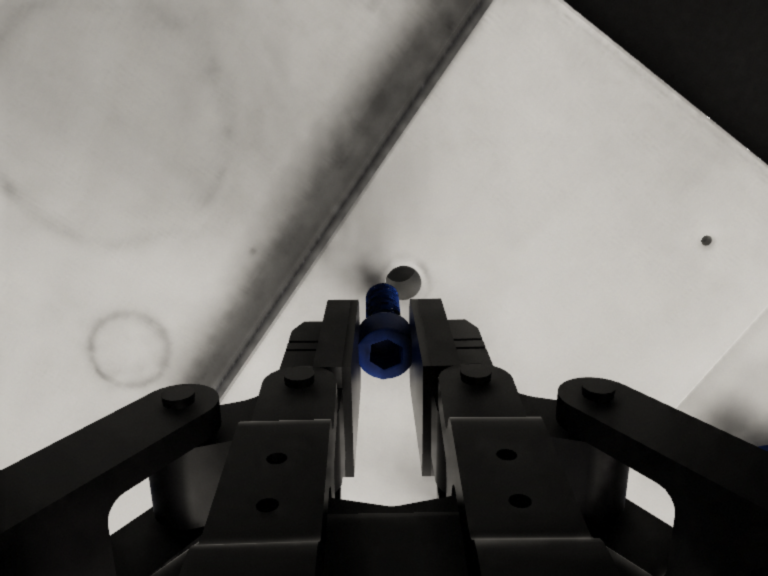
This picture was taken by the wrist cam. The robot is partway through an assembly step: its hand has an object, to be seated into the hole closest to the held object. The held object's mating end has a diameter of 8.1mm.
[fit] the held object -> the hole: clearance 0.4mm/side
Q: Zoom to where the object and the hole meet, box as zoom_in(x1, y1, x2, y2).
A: zoom_in(300, 240, 430, 370)
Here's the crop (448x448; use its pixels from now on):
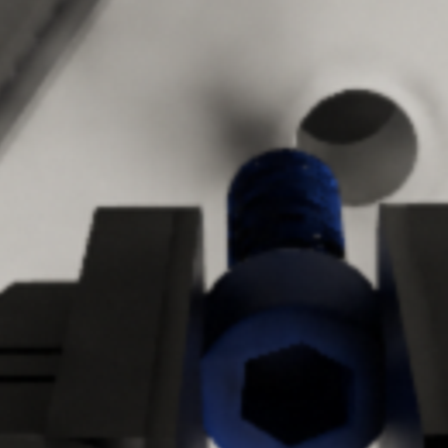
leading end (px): (283, 195)
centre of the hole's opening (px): (355, 148)
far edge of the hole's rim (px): (365, 204)
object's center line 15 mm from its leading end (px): (289, 294)
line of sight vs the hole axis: 19 degrees
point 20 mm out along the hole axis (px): (377, 245)
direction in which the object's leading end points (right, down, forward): [-0.03, -0.43, 0.90]
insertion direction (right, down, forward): [-0.05, -0.33, 0.94]
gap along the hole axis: 4.1 mm
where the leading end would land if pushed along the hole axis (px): (280, 177)
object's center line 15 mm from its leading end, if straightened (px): (293, 272)
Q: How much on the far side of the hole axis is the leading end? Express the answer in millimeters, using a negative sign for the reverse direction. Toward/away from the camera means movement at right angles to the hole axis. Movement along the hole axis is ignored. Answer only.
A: 1.2
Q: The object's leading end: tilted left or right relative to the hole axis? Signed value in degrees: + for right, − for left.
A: 2
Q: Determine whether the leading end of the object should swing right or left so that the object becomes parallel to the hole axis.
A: left
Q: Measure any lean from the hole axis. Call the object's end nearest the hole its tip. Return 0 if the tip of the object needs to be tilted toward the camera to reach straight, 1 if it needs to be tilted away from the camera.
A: 1
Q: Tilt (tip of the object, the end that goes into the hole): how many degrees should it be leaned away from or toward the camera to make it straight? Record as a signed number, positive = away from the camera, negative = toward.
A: 6°
